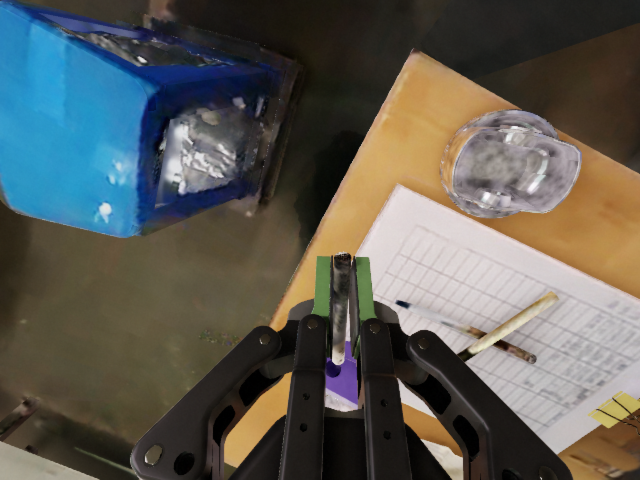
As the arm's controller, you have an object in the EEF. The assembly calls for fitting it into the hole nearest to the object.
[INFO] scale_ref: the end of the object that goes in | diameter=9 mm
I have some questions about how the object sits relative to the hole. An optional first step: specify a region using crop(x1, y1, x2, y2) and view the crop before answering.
crop(290, 340, 390, 440)
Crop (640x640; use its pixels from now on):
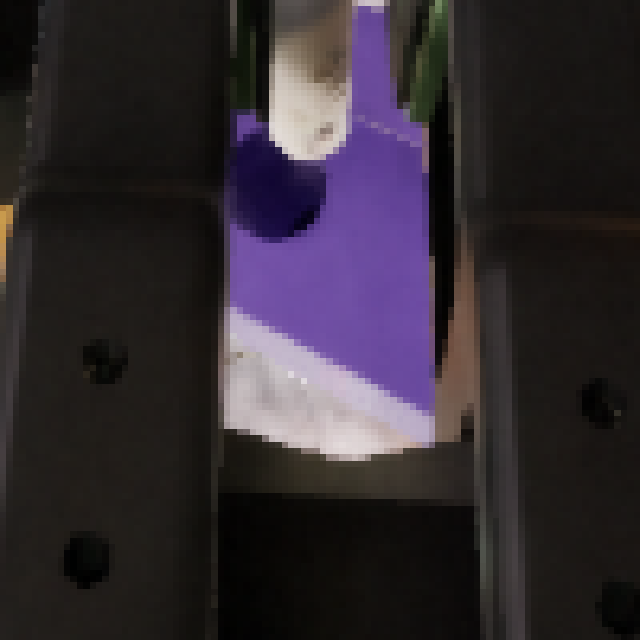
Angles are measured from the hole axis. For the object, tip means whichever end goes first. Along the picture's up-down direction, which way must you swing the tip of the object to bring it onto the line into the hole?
Upward
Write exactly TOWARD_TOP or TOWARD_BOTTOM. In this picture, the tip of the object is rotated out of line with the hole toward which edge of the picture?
TOWARD_BOTTOM
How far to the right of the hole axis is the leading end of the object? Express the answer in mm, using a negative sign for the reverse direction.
6
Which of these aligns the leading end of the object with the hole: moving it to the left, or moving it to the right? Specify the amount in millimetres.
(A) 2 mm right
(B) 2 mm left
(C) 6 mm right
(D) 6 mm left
D
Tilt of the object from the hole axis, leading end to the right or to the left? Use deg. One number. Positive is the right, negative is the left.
-12
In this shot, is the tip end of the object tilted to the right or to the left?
It's tilted to the left.
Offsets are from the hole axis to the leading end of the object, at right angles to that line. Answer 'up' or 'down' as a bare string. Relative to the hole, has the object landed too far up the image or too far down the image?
up
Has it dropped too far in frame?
No
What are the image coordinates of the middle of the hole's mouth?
(273, 183)
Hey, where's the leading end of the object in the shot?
(307, 122)
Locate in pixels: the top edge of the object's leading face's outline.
(306, 85)
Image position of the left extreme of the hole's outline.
(220, 186)
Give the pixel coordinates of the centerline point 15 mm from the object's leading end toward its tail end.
(310, 50)
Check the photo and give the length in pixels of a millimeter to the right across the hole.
8.4
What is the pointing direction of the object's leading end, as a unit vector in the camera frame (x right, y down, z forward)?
[0.02, 0.77, 0.64]
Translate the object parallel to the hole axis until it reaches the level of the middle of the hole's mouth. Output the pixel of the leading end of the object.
(327, 150)
